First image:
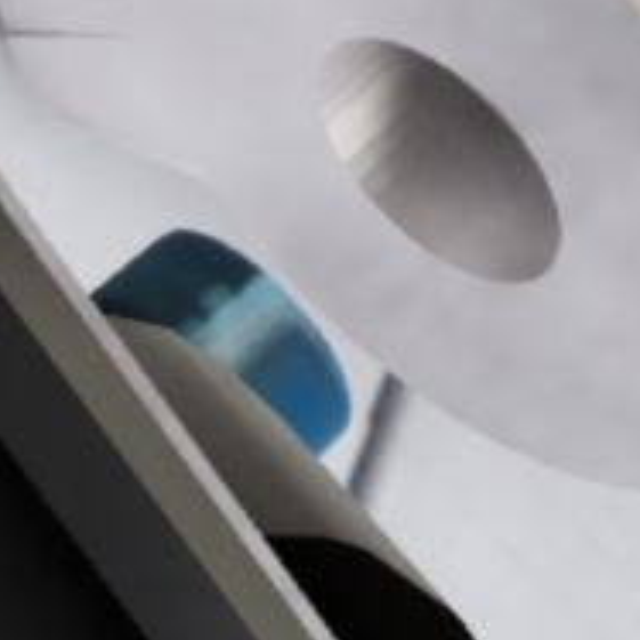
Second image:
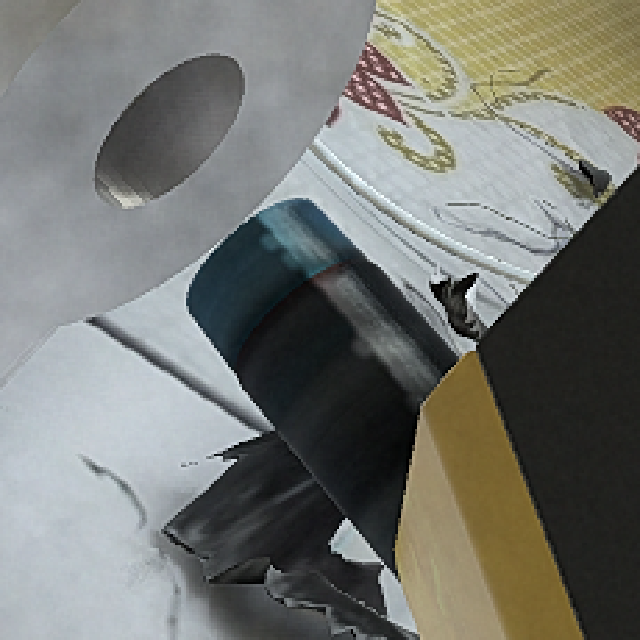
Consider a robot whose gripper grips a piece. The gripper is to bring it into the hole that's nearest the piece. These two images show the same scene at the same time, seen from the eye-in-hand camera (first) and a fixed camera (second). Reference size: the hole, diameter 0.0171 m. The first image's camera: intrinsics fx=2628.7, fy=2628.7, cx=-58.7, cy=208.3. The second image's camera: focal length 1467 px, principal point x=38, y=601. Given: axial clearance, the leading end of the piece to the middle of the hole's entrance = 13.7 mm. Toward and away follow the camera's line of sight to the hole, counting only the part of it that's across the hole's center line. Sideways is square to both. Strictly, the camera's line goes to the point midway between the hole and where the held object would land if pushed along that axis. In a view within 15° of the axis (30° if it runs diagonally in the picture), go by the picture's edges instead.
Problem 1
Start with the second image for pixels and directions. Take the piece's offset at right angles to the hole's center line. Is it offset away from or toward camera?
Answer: Away

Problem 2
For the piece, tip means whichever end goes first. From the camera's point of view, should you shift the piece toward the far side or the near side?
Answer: The near side
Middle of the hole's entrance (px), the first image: x=435, y=162
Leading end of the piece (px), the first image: x=253, y=332
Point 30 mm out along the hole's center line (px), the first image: x=62, y=513
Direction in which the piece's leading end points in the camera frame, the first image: [0.72, -0.61, 0.33]
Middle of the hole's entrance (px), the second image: x=169, y=134
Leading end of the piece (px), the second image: x=251, y=259
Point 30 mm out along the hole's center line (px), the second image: x=378, y=362
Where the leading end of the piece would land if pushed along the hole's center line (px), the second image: x=162, y=160
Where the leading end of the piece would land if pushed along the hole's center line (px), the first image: x=413, y=182
